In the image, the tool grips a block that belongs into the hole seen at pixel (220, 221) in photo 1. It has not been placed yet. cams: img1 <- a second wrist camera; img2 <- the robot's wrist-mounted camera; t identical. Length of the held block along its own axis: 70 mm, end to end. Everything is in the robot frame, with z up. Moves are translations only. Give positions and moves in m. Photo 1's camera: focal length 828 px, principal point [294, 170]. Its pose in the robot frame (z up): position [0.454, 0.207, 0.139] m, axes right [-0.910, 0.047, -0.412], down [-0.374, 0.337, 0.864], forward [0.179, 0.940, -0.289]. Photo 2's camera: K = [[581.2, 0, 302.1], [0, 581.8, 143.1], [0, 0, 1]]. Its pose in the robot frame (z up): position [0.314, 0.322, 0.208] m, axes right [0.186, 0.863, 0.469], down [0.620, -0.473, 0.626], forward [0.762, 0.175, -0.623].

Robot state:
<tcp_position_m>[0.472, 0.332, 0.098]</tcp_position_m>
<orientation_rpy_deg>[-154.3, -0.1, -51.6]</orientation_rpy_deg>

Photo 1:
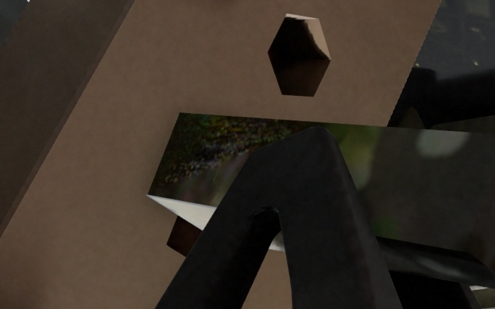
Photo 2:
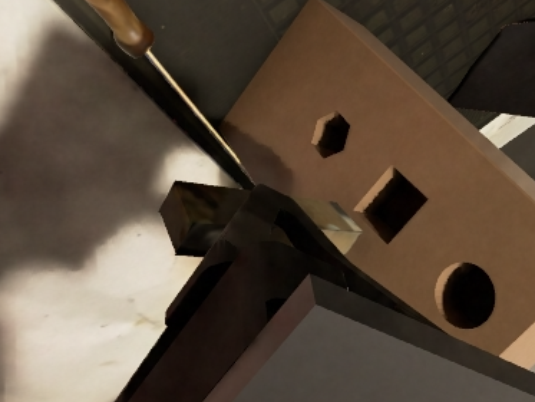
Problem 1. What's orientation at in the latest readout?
[-154.3, -0.1, -51.6]

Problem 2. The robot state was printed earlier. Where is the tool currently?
[0.472, 0.332, 0.098]

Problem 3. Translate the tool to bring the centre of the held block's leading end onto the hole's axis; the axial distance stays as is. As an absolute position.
[0.461, 0.348, 0.099]

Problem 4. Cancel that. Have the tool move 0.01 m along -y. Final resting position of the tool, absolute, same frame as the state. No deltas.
[0.472, 0.322, 0.098]
